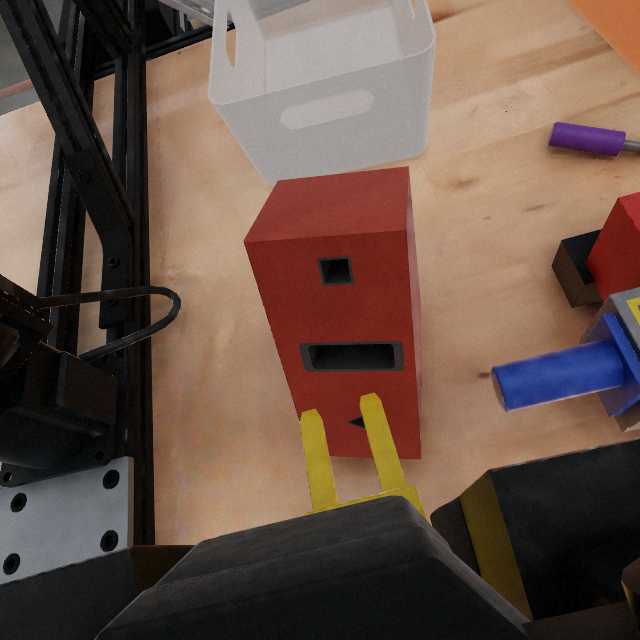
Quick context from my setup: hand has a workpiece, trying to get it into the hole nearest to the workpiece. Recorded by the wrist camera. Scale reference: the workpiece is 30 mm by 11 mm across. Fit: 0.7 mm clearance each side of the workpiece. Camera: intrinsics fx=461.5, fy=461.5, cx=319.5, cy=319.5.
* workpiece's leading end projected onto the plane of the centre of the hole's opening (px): (348,345)
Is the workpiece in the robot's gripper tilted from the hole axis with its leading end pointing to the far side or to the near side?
near side
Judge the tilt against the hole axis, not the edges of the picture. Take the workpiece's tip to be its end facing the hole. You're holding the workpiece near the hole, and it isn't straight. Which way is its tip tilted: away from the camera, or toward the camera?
toward
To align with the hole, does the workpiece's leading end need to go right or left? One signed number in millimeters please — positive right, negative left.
+1.8
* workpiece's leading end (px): (338,403)
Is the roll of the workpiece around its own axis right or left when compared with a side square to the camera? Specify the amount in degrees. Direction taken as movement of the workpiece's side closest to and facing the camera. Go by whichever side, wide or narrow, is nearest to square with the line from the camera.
left, 4°
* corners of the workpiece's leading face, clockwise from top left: (300,411), (375,390), (376,395), (302,415)
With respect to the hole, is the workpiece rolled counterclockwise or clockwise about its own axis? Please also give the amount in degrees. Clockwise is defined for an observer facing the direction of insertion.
counterclockwise, 3°
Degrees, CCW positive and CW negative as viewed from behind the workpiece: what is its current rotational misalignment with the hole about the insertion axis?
3°
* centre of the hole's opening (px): (351,357)
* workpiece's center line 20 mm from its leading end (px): (351,460)
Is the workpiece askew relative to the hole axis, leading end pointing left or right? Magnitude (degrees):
left, 19°
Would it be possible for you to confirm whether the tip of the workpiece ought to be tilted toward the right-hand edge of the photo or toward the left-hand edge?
It ought to be tilted toward the right-hand edge.
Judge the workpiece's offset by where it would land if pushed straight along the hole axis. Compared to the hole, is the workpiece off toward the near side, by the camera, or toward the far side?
Toward the near side, 5.6 mm.
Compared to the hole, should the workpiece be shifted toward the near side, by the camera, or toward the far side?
Toward the far side, 5.6 mm.
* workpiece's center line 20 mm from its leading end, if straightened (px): (329,457)
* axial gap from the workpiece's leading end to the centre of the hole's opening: 27.3 mm
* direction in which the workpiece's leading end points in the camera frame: [-0.16, -0.70, 0.70]
